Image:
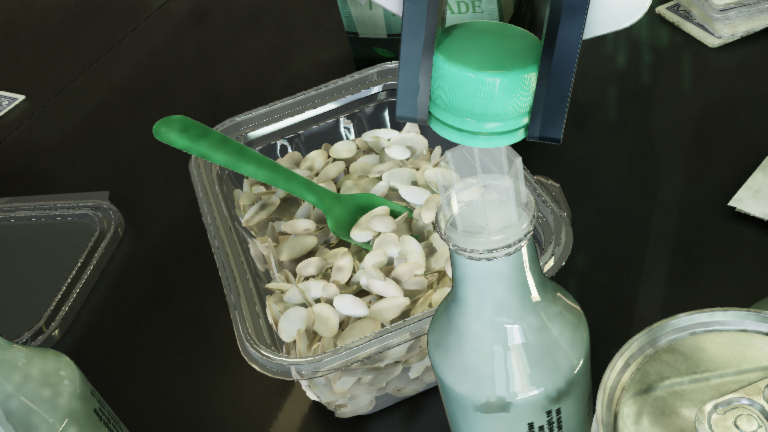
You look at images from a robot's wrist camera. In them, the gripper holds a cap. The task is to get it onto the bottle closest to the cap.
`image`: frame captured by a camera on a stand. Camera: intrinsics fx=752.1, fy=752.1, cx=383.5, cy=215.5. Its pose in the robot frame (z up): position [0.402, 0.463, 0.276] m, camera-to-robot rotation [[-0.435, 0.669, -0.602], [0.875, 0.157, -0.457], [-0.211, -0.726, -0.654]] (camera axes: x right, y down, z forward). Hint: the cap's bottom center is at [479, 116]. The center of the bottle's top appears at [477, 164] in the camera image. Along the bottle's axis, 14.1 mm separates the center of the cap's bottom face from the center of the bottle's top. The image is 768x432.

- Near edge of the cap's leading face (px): [485, 148]
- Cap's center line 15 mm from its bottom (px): [486, 58]
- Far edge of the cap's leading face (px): [474, 87]
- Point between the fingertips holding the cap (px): [479, 117]
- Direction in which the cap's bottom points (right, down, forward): [-0.02, 0.76, 0.65]
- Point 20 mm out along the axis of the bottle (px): [466, 96]
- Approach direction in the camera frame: [0.21, 0.73, 0.65]
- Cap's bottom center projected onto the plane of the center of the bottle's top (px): [486, 163]
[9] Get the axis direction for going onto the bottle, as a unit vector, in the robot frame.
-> [0.00, 0.00, -1.00]
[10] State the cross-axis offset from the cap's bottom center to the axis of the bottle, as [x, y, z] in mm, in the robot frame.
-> [0.8, -2.0, 0.0]
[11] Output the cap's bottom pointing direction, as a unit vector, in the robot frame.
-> [0.12, -0.20, -0.97]
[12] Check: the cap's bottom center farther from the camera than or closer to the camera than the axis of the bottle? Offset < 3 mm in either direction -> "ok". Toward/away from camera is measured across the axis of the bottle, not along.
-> ok
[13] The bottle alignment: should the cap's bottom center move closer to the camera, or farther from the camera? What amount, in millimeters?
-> Farther, 0.2 mm
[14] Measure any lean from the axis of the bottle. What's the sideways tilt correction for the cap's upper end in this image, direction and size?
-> Left, 14°
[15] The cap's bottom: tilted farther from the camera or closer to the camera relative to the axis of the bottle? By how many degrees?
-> Closer, 1 degree
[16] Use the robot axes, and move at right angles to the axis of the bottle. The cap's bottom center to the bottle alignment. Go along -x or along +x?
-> +x
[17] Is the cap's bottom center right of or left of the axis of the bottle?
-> Right
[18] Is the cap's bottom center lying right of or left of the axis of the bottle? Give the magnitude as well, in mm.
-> Right, 2.2 mm
